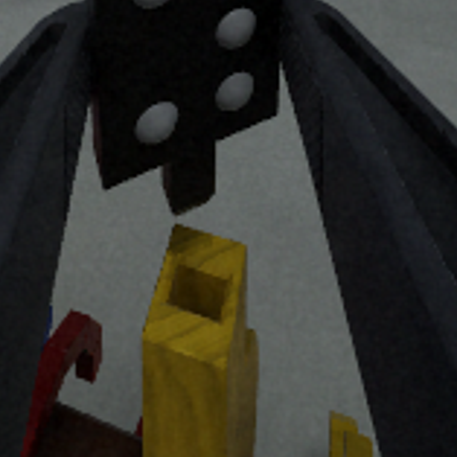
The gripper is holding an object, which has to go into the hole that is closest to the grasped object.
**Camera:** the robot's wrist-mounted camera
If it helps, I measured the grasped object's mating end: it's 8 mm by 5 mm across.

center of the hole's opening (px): x=197, y=286
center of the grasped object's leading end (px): x=188, y=200
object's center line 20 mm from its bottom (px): x=188, y=106
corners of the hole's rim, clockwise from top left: x=175, y=255, x=230, y=272, x=221, y=320, x=163, y=300
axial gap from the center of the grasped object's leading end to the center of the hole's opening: 15.8 mm
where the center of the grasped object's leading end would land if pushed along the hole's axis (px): x=188, y=283
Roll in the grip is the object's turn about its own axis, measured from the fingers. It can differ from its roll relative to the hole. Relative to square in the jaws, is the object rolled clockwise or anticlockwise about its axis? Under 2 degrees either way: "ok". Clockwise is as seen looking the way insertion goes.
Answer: anticlockwise
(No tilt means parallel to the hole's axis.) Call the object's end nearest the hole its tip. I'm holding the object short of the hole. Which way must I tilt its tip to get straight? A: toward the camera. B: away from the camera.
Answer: A
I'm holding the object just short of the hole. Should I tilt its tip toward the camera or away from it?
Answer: Toward the camera.
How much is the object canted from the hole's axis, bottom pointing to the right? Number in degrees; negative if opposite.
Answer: 0
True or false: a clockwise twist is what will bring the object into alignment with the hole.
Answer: True
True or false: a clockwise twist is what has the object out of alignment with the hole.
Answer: False
